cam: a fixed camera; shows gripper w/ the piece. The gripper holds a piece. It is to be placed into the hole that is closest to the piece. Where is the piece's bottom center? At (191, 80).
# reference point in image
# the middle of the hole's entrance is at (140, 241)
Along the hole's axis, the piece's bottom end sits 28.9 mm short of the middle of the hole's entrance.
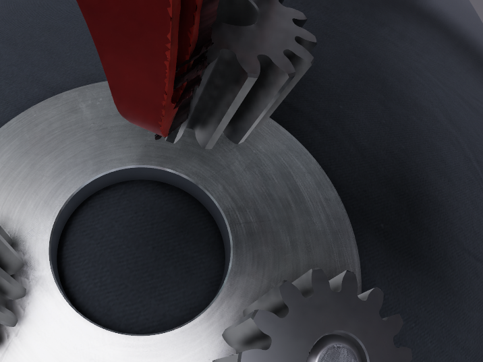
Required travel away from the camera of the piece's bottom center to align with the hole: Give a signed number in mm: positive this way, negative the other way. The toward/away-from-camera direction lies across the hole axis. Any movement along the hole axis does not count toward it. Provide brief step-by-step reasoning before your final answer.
Bottom at (191, 80), hole at (140, 241)
Gap along the axis ≈ 28.9 mm
Pushed straight in, it lands at (180, 149)
Its miss has a component of 95.6 px away from the camera
Scale that way ≈ 2.86 px/mm
Offset = 95.6 / 2.86 = 33.4 mm
Answer: -33.4

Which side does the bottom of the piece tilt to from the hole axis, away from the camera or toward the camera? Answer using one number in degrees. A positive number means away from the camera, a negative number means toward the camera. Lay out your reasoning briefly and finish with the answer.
Bottom at (191, 80)
20 mm back along its center line: (215, 22)
If it were straight, that would be at (201, 13)
The difference has a component of 5.0 px toward the camera
At about 2.05 px/mm, that's 5.0 / 2.05 = 2.4 mm
Its rear end leans asin(2.4 / 20) = 7° that way, so its bottom points away from the camera
Answer: 7

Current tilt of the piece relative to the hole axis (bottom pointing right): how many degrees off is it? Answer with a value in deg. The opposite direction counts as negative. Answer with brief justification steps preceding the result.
Bottom at (191, 80)
20 mm back along its center line: (215, 22)
If it were straight, that would be at (201, 13)
The difference has a component of 14.1 px right
At about 4.74 px/mm, that's 14.1 / 4.74 = 3.0 mm
Its rear end leans asin(3.0 / 20) = 9° that way, so its bottom points left
Answer: -9
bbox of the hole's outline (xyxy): [51, 166, 231, 333]
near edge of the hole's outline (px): (131, 334)
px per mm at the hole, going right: 3.6
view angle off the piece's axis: 46°
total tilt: 11°
